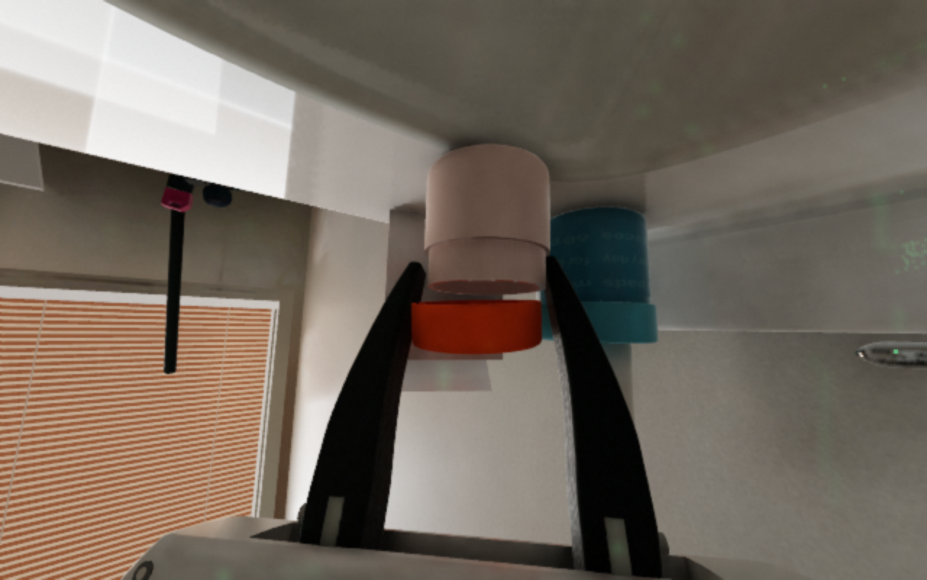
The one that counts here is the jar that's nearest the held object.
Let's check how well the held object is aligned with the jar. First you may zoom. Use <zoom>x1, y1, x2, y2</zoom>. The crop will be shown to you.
<zoom>340, 210, 590, 460</zoom>
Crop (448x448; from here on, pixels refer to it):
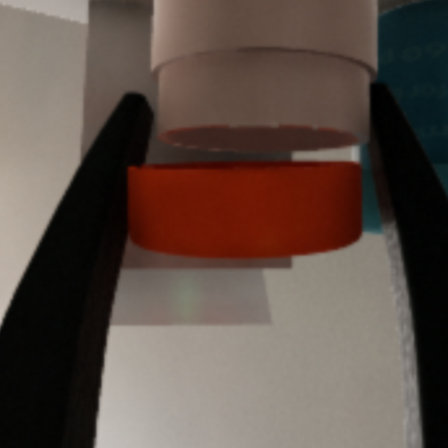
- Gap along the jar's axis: 0.0058 m
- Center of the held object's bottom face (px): (243, 164)
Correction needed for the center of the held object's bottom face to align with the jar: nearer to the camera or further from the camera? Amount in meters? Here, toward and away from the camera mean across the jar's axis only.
Unclear from this view: somewhere between 0.0170 m nearer and 0.0040 m further. A closer look or another angle would help.
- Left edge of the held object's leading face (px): (130, 166)
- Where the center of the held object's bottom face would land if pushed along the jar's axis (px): (243, 140)
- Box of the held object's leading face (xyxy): [127, 160, 360, 169]
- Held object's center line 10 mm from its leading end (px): (244, 205)
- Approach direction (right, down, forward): [0.02, -0.99, 0.12]
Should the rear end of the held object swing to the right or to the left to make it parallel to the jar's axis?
Left
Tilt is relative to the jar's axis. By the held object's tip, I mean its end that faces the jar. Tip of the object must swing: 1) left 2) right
2
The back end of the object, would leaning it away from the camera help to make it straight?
No
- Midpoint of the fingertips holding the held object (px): (244, 114)
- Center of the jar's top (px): (261, 140)
